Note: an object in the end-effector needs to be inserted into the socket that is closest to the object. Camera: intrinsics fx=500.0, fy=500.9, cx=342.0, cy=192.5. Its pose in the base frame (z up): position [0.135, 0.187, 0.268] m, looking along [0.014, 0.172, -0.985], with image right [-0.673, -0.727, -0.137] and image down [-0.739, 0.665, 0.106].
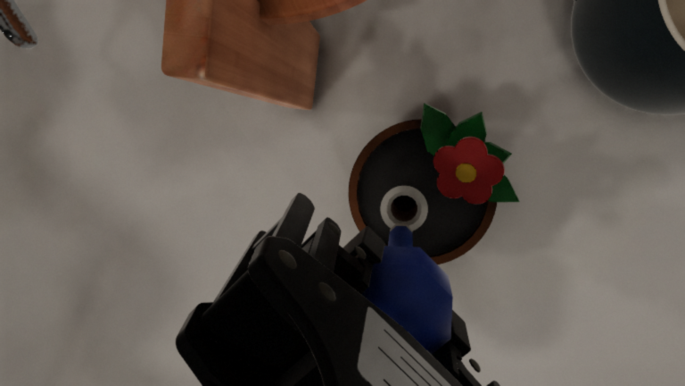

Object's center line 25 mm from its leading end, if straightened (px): (399, 243)

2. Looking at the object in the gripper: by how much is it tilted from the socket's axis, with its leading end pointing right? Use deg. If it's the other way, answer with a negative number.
0

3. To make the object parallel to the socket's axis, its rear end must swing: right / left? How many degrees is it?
0 degrees
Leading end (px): (401, 231)
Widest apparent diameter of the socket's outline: 33 px
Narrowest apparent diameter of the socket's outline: 32 px

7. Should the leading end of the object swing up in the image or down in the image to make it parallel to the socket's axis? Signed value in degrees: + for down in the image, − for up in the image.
+7

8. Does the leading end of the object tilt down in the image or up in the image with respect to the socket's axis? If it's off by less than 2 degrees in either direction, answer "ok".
Up
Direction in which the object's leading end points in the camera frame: [0.13, -0.23, 0.97]
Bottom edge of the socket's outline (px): (403, 225)

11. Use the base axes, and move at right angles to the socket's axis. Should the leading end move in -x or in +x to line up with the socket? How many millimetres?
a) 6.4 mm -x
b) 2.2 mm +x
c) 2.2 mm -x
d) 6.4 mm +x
d

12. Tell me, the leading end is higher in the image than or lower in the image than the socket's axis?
Lower

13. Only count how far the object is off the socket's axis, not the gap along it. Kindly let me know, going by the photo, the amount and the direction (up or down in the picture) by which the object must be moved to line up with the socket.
Up, 9.6 mm
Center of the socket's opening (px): (403, 209)

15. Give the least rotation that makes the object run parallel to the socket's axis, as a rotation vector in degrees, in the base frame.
[4, 5, 0]

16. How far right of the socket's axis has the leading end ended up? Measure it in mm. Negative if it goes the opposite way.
-1.0

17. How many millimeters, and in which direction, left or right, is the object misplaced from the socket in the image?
1.0 mm, left
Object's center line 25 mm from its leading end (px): (400, 250)
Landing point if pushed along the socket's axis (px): (401, 229)

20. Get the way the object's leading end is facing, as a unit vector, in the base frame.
[0.09, -0.08, -0.99]

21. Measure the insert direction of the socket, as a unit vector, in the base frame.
[0.00, 0.00, -1.00]
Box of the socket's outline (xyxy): [387, 193, 420, 225]
